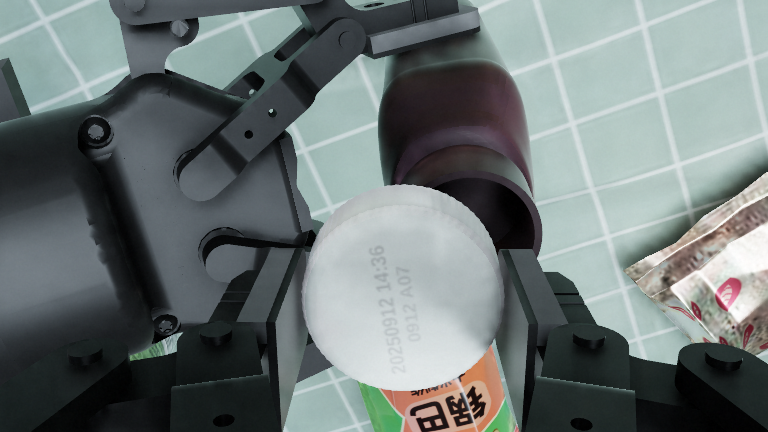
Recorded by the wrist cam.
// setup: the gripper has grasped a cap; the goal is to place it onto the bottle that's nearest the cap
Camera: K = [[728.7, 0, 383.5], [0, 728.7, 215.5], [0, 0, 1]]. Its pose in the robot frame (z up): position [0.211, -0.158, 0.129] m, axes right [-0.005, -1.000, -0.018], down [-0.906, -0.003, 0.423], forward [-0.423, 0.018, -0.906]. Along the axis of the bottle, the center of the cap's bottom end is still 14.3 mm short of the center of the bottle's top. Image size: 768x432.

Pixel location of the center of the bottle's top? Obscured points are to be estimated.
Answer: [468, 238]

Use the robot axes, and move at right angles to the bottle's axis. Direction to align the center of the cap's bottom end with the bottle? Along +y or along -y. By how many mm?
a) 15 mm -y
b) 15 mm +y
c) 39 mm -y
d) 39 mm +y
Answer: a

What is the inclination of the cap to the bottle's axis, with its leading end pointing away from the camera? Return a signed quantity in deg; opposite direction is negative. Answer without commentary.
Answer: 6

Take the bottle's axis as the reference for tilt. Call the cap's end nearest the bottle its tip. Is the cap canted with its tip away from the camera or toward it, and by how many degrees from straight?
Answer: Tip away from the camera, 6°

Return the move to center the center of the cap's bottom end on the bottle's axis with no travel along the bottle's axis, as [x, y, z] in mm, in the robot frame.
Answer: [1.6, -15.5, 0.0]

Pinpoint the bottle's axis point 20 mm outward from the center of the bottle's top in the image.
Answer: [476, 281]

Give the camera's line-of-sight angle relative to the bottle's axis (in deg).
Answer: 27

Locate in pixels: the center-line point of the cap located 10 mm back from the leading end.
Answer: [402, 294]

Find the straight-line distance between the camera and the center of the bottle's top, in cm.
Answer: 17.3 cm

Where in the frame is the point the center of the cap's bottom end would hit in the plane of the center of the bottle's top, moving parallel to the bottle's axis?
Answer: [402, 244]

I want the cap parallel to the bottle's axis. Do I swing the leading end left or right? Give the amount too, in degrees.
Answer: 0°

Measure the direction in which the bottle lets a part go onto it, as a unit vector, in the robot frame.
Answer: [0.00, 0.00, -1.00]

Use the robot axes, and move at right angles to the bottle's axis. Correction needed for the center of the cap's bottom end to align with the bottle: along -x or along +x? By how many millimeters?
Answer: 2 mm +x
